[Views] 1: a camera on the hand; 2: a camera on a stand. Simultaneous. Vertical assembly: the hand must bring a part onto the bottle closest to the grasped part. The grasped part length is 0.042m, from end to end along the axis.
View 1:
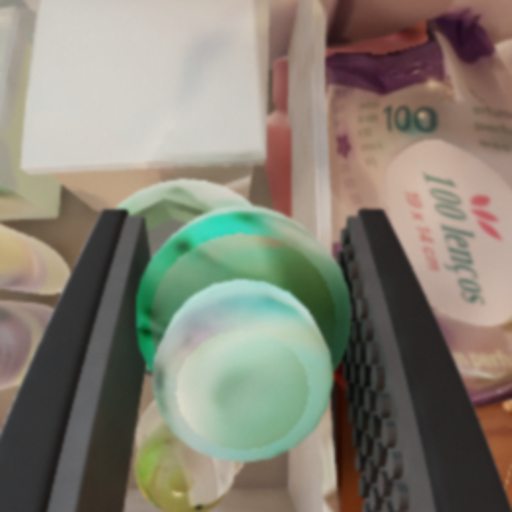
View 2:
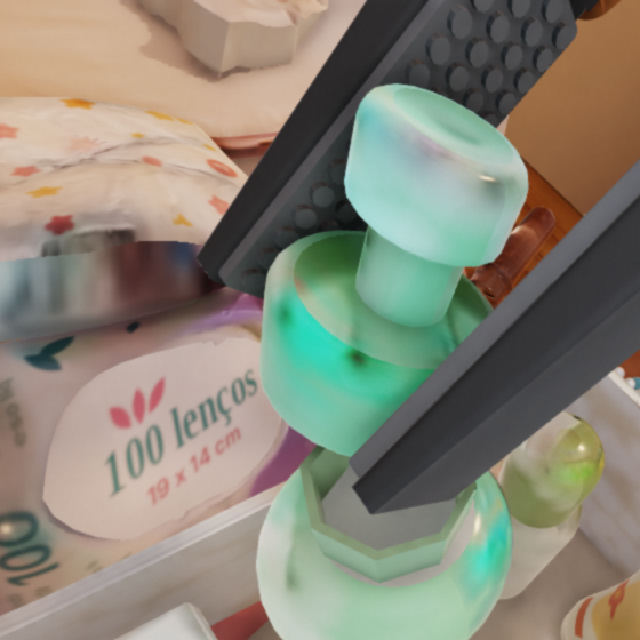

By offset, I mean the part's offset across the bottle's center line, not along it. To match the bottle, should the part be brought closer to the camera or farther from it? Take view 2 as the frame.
Closer

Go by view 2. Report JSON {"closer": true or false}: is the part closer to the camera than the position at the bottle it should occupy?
{"closer": false}

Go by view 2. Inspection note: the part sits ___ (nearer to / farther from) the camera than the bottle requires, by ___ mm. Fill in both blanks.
Farther from, 15 mm

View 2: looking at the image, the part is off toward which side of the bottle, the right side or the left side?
the left side

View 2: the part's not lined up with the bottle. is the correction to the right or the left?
to the right

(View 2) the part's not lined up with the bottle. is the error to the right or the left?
to the left

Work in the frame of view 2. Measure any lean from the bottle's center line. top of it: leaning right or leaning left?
right

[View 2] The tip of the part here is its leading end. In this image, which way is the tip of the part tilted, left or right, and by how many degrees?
Left, 14 degrees

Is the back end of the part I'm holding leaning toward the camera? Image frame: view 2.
No.

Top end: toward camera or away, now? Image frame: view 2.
away

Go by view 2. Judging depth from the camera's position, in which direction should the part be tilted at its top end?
Toward the camera's position
